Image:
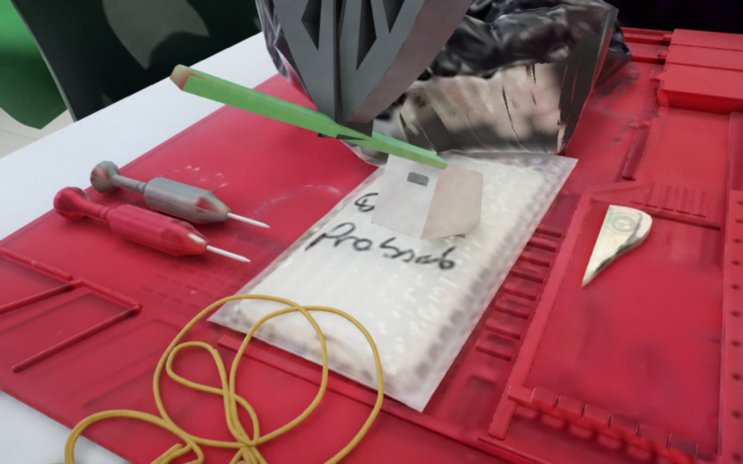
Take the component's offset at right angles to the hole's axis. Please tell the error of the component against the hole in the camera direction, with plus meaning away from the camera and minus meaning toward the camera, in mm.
-7 mm
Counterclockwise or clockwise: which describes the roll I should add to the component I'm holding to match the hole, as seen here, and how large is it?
Counterclockwise, 21°.
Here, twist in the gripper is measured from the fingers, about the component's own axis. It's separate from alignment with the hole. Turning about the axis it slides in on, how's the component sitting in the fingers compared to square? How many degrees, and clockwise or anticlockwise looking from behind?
24 degrees clockwise
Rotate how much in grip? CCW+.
+24°
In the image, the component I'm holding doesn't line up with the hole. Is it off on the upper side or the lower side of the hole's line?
upper
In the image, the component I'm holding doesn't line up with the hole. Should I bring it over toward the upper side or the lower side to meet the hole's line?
lower
